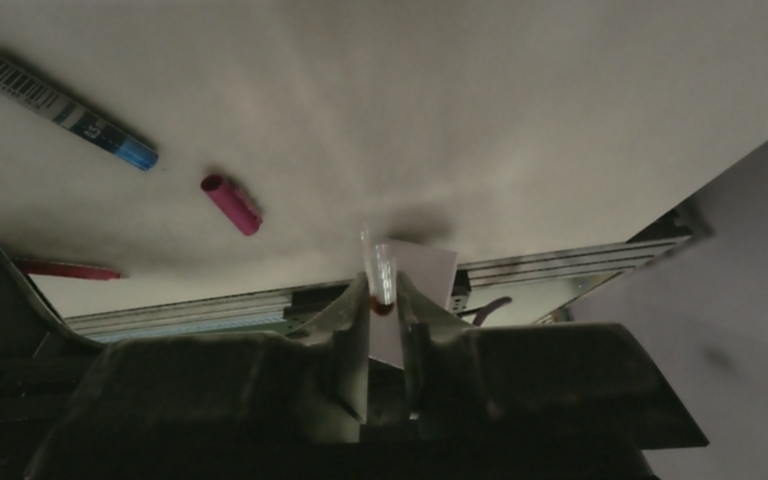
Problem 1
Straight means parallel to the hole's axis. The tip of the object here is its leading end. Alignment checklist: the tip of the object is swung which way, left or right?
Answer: left
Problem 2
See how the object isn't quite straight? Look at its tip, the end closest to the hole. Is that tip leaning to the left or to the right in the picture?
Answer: Left
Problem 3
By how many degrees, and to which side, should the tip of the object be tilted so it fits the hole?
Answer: 9° to the right
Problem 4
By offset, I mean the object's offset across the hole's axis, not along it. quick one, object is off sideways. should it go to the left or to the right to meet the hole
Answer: to the left
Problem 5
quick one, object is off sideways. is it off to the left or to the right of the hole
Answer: to the right
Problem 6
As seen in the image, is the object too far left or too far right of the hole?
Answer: Too far right
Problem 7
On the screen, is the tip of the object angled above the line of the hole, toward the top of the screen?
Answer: No
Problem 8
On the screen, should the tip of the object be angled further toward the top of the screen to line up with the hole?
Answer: Yes
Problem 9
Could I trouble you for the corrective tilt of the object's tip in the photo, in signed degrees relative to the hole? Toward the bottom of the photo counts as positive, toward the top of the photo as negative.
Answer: -16°
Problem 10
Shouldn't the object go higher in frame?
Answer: Yes
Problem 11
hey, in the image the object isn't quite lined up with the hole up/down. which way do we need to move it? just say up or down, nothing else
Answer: up
